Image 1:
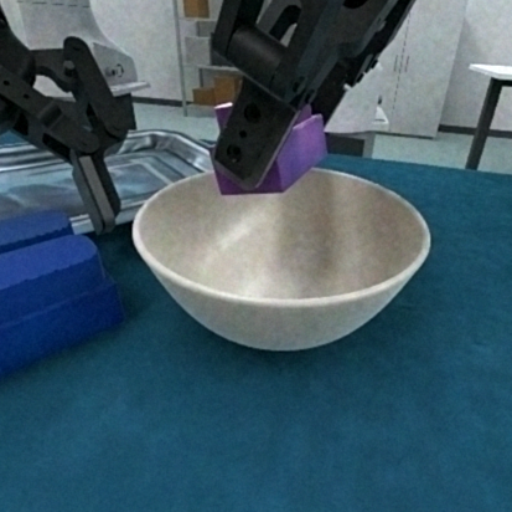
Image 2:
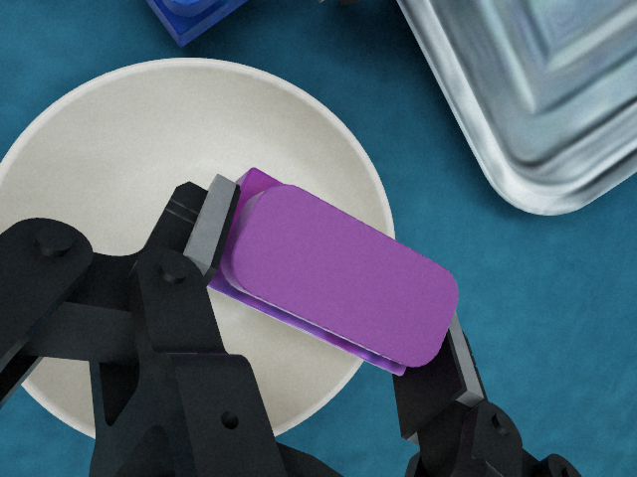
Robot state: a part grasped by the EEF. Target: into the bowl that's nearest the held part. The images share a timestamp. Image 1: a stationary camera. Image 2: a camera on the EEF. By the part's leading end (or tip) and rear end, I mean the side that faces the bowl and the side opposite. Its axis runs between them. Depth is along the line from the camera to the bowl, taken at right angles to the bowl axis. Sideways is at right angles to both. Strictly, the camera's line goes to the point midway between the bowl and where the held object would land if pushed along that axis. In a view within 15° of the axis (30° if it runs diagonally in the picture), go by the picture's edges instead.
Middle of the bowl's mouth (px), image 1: x=284, y=210
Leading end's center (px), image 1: x=280, y=173
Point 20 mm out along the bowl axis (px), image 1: x=286, y=164
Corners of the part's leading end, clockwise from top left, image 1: x=220, y=196, x=277, y=159, x=328, y=154, x=284, y=193
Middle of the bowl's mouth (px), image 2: x=205, y=271
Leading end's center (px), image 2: x=305, y=275
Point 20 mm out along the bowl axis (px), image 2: x=207, y=289
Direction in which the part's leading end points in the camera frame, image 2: [-0.36, 0.04, 0.93]
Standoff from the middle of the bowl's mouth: 6.0 mm
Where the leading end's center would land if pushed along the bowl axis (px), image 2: x=300, y=270
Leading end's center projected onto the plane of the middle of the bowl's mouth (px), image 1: x=280, y=185
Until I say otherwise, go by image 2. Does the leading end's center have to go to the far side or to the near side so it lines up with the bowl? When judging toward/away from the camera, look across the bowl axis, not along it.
Near side
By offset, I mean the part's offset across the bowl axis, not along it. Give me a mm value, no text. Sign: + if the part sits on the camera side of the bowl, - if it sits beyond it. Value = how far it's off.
-13.1
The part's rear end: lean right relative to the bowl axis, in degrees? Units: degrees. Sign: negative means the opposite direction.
+12
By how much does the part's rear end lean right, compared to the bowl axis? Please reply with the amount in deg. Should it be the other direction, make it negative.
+12
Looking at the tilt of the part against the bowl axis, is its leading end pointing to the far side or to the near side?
Far side
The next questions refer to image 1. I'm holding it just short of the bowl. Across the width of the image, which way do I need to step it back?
To the right.
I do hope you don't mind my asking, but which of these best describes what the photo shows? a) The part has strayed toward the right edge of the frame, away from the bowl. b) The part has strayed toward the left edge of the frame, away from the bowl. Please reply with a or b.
b
